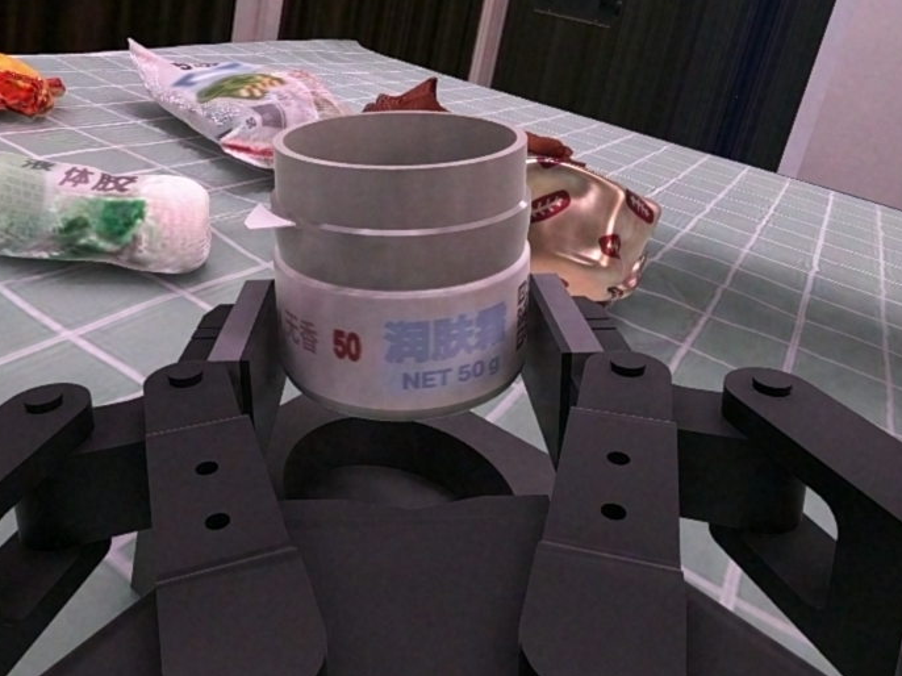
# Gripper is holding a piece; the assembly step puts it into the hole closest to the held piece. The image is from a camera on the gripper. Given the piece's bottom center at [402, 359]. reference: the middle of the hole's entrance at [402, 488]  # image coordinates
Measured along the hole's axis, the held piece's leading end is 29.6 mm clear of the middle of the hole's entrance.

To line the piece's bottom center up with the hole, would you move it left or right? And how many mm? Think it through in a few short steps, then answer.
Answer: Bottom at [402, 359], hole at [402, 488]
Gap along the axis ≈ 29.6 mm
Pushed straight in, it lands at [373, 480]
Its miss has a component of 29.8 px left
Scale that way ≈ 4.75 px/mm
Offset = 29.8 / 4.75 = 6.3 mm
Answer: right, 6.3 mm
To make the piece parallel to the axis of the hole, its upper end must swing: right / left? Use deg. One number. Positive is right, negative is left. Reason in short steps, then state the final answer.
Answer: Bottom at [402, 359]
30 mm back along its center line: [400, 218]
If it were straight, that would be at [436, 221]
The difference has a component of 34.9 px left
At about 5.31 px/mm, that's 34.9 / 5.31 = 6.6 mm
Its upper end leans asin(6.6 / 30) = 13° that way, so its bottom points right
Answer: 13
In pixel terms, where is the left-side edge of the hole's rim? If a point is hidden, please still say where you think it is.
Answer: [287, 456]
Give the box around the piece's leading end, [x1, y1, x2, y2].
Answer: [285, 308, 520, 428]
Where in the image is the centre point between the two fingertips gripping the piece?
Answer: [402, 328]
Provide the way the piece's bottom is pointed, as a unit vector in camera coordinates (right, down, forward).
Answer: [0.02, 0.95, 0.30]
